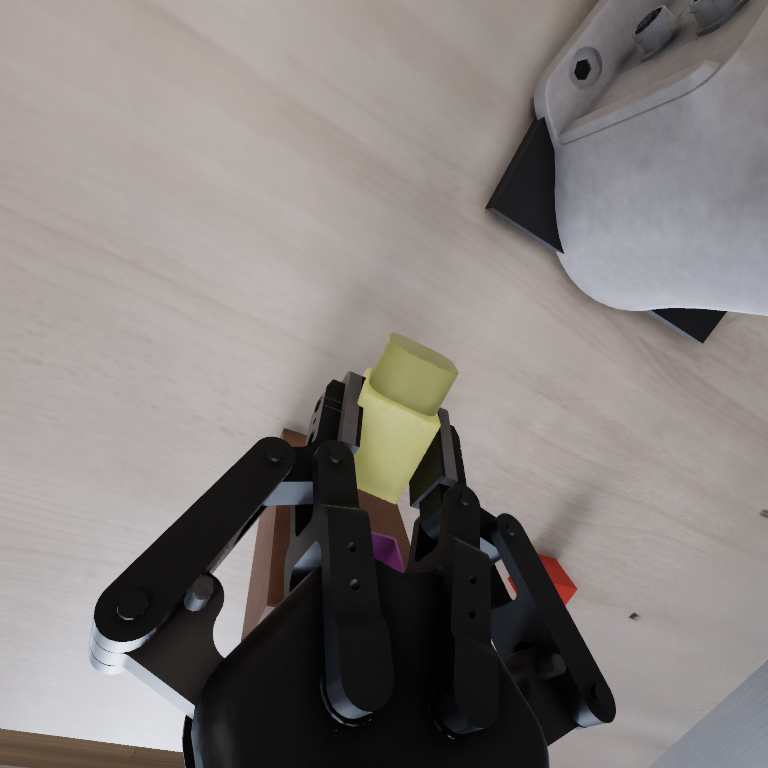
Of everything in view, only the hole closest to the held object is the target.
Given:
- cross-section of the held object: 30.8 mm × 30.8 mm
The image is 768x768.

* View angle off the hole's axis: 55°
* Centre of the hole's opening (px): [369, 556]
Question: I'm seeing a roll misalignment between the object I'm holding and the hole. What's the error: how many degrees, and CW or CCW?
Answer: 11° CW
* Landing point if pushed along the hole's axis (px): [325, 539]
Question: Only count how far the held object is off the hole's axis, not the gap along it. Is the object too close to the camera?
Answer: Yes.
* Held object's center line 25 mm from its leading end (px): [388, 418]
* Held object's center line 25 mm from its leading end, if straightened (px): [388, 418]
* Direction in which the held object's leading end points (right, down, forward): [-0.44, 0.86, 0.27]
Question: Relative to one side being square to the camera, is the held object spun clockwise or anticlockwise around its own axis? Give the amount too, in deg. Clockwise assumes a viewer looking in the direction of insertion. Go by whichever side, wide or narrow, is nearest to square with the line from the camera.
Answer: 10° anticlockwise
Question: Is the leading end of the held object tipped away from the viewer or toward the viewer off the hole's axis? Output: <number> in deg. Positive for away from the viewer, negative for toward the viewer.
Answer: 0
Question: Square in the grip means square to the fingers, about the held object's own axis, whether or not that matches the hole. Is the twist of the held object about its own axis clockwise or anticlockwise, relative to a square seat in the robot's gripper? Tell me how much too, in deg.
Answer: 10° clockwise
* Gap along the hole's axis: 37.3 mm
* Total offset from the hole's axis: 20.8 mm
